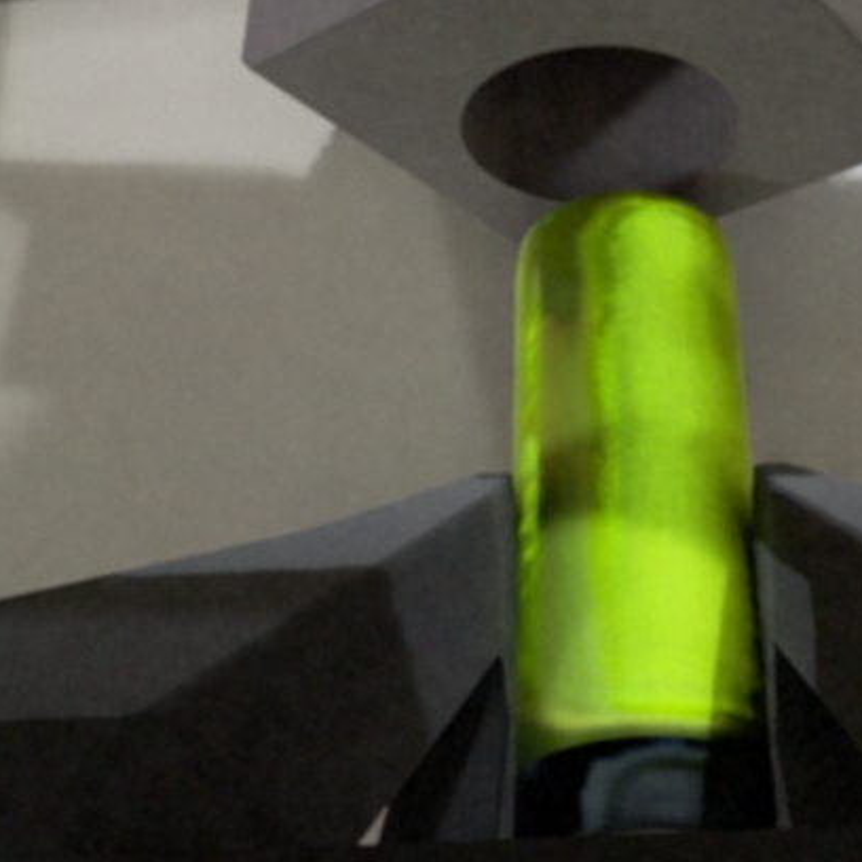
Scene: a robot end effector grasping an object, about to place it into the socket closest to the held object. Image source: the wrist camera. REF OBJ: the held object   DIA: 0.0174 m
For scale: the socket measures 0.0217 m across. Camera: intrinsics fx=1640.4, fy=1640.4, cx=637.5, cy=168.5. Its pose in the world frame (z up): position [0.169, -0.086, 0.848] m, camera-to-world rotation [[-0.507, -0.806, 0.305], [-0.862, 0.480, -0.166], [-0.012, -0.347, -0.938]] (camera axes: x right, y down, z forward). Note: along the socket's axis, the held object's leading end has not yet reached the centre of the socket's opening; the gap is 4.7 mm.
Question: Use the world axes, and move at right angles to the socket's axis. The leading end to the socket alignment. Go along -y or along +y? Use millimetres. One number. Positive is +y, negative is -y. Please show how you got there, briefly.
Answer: Move right ≈ -1.7 mm, along [-0.49, -0.87, -0.02]
Move to the far side ≈ -10.0 mm, along [-0.18, 0.13, -0.97]
y: -1.7 × -0.87 + -10.0 × 0.13 = 0.2 mm
So: +0.2
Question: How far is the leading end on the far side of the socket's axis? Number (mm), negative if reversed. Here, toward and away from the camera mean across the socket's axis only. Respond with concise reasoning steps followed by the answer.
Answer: Leading end at [624, 248], socket at [600, 130]
Gap along the axis ≈ 4.7 mm
Pushed straight in, it lands at [623, 199]
Its miss has a component of 68.7 px to the far side
Scale that way ≈ 6.86 px/mm
Offset = 68.7 / 6.86 = 10.0 mm
So: +10.0
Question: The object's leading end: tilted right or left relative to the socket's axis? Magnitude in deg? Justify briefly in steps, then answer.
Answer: Leading end at [624, 248]
30 mm back along its center line: [636, 596]
If it were straight, that would be at [632, 613]
The difference has a component of 4.1 px right
At about 14.27 px/mm, that's 4.1 / 14.27 = 0.3 mm
Its back end leans asin(0.3 / 30) = 1° that way, so its leading end points left
So: left, 1 degree
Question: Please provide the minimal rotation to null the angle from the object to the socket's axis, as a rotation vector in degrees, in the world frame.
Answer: [-3, -5, -1]
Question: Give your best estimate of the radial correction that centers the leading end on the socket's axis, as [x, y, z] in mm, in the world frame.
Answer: [2.7, 0.2, 9.8]
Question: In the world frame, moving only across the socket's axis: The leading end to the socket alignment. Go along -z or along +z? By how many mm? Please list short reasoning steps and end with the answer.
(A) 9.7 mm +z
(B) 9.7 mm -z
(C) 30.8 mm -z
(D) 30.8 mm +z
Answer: Move right ≈ -1.7 mm, along [-0.49, -0.87, -0.02]
Move to the far side ≈ -10.0 mm, along [-0.18, 0.13, -0.97]
z: -1.7 × -0.02 + -10.0 × -0.97 = 9.7 mm
So: A
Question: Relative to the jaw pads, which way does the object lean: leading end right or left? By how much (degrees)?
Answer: 0 degrees
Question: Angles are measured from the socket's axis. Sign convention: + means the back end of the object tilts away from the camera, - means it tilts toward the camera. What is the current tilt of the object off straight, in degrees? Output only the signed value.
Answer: -6
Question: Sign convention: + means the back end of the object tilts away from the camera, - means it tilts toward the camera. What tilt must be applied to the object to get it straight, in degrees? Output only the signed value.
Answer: +6
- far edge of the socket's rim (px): [602, 205]
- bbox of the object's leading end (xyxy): [519, 182, 728, 308]
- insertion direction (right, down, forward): [-0.02, -0.84, 0.55]
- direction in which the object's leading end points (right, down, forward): [-0.03, -0.77, 0.63]
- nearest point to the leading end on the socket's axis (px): [601, 182]
